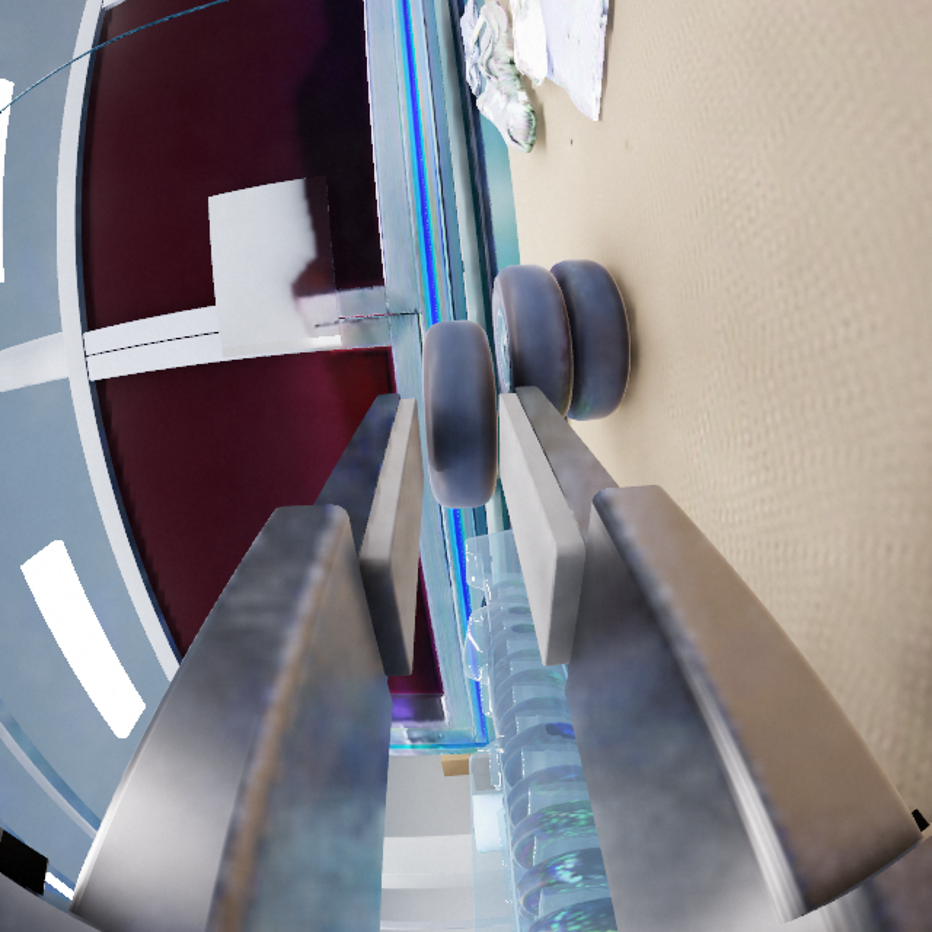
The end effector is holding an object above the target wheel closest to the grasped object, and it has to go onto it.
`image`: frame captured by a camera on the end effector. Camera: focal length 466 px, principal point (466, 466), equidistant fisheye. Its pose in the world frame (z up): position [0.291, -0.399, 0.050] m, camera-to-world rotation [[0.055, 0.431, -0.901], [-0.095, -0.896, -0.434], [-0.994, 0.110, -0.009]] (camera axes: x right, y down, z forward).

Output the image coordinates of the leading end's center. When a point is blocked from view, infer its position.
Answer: (490, 412)
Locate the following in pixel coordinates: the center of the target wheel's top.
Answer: (501, 348)
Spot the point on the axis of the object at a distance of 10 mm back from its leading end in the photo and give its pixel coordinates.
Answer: (447, 415)
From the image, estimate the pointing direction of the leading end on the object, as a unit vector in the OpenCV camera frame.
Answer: [1.00, -0.06, 0.03]
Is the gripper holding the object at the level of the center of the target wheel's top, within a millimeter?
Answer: no
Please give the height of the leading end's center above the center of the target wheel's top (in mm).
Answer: 5.5
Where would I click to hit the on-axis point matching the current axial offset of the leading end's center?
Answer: (480, 350)
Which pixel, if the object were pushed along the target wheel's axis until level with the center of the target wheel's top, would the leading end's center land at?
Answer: (513, 410)
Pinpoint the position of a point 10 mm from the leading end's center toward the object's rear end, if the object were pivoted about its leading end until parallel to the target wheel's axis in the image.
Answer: (447, 417)
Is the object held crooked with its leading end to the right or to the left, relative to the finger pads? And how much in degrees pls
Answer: 90 deg right
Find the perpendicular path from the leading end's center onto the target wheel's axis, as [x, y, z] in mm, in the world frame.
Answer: [-16.3, 11.6, 0.0]
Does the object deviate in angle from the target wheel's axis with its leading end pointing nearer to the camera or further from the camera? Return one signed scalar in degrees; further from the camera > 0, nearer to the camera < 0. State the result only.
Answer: 0
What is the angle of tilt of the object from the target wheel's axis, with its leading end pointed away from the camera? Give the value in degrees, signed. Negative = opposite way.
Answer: 0
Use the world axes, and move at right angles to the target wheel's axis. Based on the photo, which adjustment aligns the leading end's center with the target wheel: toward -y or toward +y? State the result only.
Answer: +y
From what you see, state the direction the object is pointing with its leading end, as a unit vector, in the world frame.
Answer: [0.01, -0.06, -1.00]
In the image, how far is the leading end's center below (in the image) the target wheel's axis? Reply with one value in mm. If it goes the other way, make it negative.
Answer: 15.5
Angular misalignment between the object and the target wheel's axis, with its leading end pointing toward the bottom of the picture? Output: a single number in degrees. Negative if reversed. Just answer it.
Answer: 3
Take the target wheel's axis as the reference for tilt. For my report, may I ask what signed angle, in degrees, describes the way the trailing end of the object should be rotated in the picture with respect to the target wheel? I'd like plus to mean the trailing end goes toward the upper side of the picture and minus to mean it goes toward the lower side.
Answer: -3°
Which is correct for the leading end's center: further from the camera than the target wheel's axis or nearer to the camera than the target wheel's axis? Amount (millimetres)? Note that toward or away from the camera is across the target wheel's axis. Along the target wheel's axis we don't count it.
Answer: Unclear from this view: somewhere between 23.0 mm nearer and 10.0 mm nearer. A closer look or another angle would help.
